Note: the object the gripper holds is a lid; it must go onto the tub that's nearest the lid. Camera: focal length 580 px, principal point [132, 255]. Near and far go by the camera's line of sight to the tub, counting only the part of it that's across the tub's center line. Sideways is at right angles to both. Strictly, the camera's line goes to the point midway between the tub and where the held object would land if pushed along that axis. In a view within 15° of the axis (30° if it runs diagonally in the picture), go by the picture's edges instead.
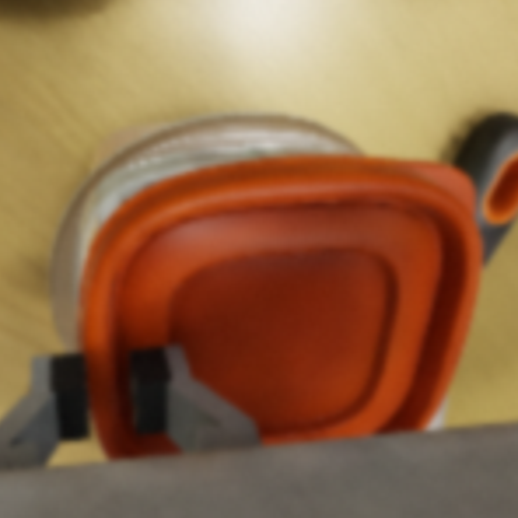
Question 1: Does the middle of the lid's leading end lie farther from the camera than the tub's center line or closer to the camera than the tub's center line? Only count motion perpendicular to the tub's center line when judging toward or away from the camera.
Closer
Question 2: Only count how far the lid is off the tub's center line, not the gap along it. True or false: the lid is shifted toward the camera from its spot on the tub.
True
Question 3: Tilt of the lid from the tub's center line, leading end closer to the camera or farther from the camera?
Farther
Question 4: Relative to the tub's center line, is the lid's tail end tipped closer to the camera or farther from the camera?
Closer
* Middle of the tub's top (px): [234, 304]
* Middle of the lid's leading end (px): [276, 331]
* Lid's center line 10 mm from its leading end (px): [287, 352]
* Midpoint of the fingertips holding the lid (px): [107, 365]
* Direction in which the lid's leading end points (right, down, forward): [-0.11, -0.48, 0.87]
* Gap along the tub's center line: 25.6 mm
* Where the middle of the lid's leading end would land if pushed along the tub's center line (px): [249, 283]
